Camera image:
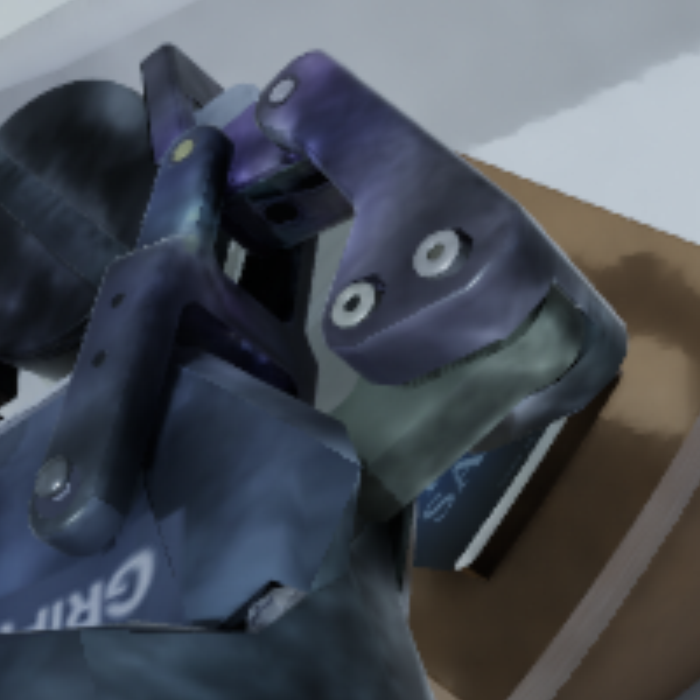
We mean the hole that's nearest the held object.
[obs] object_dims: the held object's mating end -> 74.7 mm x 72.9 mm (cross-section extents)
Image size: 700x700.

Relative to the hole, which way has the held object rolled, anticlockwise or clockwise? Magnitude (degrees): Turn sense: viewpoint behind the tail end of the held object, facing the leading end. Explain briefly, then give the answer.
Across its leading end, its midline runs from x=374, y=511 to x=505, y=309
Matched to the hole, that would run from x=375, y=512 to x=504, y=308
So it's rolled about 1° clockwise
Final answer: Clockwise, 1°

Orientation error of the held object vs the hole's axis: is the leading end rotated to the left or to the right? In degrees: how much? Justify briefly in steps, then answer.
Leading end at x=441, y=411
50 mm back along its center line: x=364, y=373
If it were straight, that would be at x=373, y=360
The difference has a component of 11.0 px to the left
At about 3.67 px/mm, that's 11.0 / 3.67 = 3.0 mm
Its tail end leans asin(3.0 / 50) = 3° that way, so its leading end points to the right
Final answer: Right, 3°

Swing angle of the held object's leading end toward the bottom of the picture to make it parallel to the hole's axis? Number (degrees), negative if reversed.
3

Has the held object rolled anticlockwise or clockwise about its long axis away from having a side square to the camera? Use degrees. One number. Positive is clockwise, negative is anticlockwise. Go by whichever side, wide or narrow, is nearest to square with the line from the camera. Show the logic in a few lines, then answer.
Across its leading end, its midline runs from x=374, y=511 to x=505, y=309
Square to the camera, that would run from x=382, y=516 to x=497, y=305
So it's rolled about 5° clockwise
Final answer: 5

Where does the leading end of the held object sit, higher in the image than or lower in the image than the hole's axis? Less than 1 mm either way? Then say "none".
Higher

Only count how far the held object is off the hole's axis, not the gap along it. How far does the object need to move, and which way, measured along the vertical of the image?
2.5 mm toward the bottom

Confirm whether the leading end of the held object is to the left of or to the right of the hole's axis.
Left

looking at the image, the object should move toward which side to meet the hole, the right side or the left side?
the right side

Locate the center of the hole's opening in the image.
x=460, y=420

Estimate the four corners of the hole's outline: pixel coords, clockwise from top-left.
x=435, y=272, x=628, y=366, x=483, y=586, x=305, y=460

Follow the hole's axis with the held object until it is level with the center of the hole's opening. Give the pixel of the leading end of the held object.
x=448, y=416
